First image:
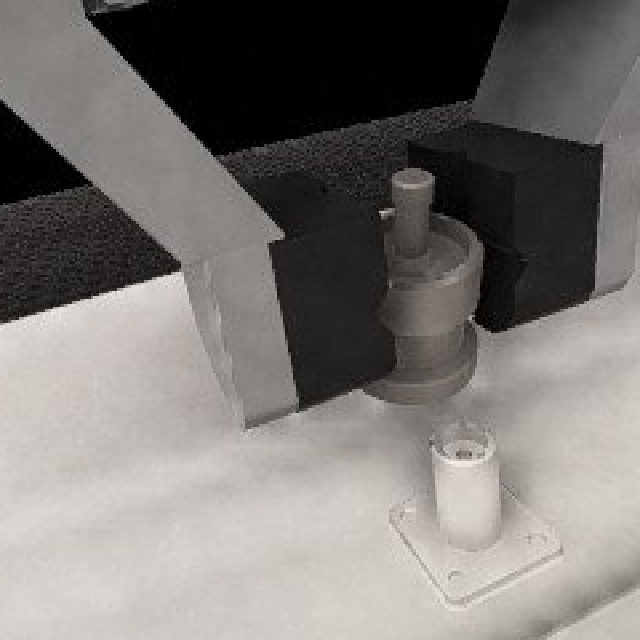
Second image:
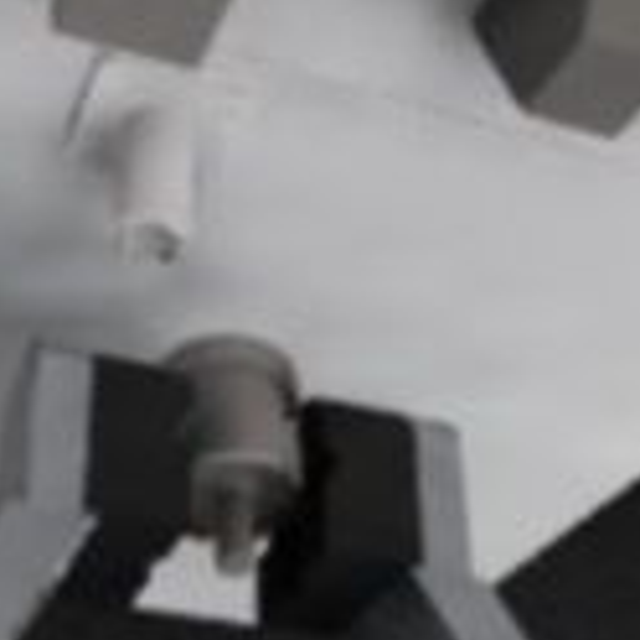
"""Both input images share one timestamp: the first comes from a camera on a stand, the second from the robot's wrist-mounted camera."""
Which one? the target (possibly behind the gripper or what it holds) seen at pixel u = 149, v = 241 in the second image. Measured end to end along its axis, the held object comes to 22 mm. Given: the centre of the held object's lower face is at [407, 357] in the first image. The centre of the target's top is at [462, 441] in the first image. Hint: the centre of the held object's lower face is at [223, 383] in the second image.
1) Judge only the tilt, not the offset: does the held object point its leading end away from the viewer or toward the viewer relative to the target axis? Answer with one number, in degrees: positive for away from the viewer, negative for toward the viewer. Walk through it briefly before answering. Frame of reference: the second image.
If it were straight, the held object would be seen about 60° from end-on
It's seen about 47° from end-on
Its back end leans 60 - 47 = 13° toward the viewer, so its leading end points away from the viewer
=> 13

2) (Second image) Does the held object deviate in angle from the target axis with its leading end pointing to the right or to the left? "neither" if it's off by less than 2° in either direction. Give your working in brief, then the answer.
Leading end at [223, 383]
20 mm back along its center line: [234, 547]
If it were straight, that would be at [218, 572]
The difference has a component of 13.5 px to the right
At about 10.98 px/mm, that's 13.5 / 10.98 = 1.2 mm
Its back end leans asin(1.2 / 20) = 3° that way, so its leading end points to the left
=> Left

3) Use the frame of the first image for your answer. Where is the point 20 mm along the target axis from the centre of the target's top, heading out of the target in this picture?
[450, 304]

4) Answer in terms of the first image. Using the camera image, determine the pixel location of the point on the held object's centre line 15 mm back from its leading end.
[410, 244]

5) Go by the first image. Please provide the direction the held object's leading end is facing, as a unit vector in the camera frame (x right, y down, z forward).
[0.08, 0.80, 0.60]

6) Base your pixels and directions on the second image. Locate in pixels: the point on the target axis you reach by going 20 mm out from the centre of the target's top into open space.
[139, 408]

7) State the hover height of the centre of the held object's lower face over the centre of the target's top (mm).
17.1

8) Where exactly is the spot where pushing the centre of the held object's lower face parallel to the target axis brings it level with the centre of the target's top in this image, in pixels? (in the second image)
[226, 243]

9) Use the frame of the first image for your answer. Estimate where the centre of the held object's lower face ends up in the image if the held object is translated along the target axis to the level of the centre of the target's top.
[422, 476]
